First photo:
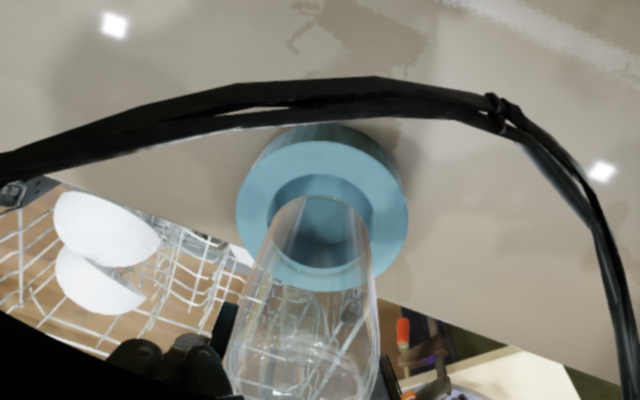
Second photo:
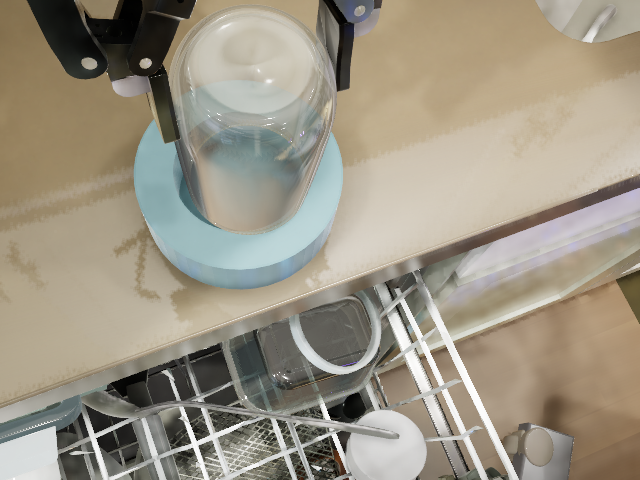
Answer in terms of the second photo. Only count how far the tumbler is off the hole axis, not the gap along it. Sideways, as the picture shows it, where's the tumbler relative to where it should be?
Too far right
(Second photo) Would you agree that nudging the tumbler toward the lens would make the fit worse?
Yes
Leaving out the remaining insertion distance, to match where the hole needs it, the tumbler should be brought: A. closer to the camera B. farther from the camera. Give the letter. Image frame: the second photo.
B
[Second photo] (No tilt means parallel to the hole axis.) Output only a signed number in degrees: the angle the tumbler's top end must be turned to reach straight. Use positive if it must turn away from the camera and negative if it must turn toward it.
2
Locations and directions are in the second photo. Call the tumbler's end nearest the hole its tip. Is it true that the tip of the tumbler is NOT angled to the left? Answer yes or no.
no
